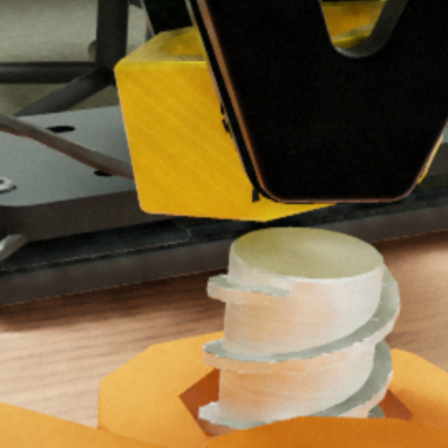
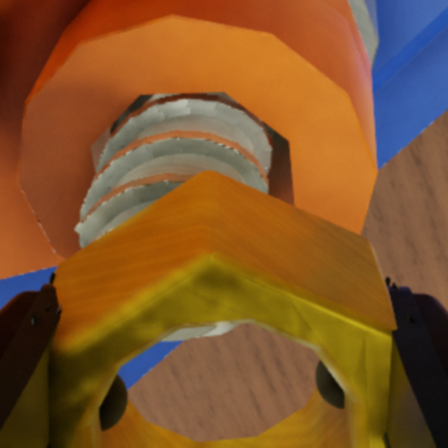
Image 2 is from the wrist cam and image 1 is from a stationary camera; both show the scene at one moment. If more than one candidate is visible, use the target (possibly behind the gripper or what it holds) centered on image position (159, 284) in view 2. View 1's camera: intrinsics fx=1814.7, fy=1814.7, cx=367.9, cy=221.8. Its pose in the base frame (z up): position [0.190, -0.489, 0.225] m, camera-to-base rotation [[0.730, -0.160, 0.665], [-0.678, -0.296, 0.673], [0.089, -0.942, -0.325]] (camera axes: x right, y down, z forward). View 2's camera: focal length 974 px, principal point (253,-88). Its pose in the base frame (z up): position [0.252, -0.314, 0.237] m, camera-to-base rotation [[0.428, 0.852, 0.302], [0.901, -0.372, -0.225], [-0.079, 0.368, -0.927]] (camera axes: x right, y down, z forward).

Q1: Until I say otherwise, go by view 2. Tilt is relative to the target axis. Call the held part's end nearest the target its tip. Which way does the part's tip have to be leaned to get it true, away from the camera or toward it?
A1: Toward

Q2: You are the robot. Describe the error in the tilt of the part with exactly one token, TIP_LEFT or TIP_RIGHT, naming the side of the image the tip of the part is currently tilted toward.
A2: TIP_LEFT

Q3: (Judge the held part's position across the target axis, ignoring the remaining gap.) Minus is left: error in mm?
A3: 6.7 mm

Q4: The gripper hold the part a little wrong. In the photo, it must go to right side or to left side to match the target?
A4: Left side

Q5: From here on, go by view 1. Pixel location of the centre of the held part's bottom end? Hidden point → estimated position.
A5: (296,177)

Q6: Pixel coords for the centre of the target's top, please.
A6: (307,251)

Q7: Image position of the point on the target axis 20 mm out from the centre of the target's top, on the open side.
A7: (323,64)

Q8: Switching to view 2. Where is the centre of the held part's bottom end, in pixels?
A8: (220,333)

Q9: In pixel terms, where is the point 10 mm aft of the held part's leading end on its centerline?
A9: (222,403)

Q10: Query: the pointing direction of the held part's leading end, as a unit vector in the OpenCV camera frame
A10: [-0.05, -0.17, 0.98]

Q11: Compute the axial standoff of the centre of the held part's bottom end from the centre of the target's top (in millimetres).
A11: 5.8

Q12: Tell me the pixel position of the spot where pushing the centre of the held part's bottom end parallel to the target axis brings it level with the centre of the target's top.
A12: (226,289)

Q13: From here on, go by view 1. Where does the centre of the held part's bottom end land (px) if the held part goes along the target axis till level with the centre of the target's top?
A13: (292,229)
